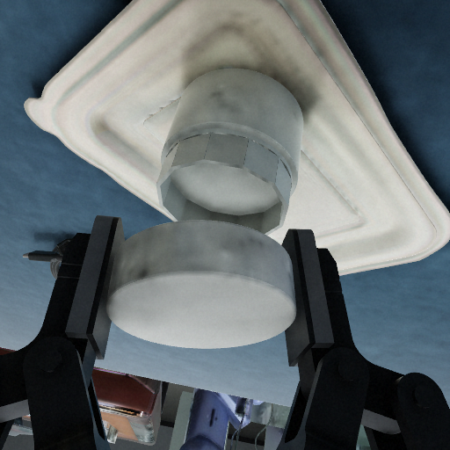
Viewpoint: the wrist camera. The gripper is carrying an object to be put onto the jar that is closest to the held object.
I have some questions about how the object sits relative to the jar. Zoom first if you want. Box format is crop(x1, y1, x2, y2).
crop(110, 100, 390, 380)
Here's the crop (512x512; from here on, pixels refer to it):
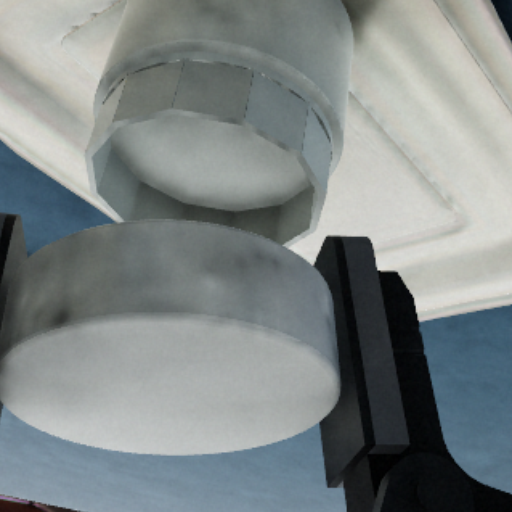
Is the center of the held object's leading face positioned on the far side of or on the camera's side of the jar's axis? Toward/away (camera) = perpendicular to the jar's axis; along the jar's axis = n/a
camera's side
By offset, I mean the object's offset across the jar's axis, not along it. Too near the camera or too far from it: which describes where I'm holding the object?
Too near the camera.
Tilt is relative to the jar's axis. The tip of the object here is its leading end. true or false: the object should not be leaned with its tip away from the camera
true
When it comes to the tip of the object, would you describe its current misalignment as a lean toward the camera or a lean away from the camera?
Away
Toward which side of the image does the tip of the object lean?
Left
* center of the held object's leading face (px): [171, 310]
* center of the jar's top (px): [203, 194]
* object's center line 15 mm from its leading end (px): [168, 394]
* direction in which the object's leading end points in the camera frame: [0.01, -0.82, 0.57]
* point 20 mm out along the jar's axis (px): [183, 283]
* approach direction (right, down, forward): [0.17, -0.83, 0.54]
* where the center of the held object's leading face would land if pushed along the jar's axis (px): [200, 177]
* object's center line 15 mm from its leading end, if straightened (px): [152, 394]
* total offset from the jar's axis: 5.3 mm
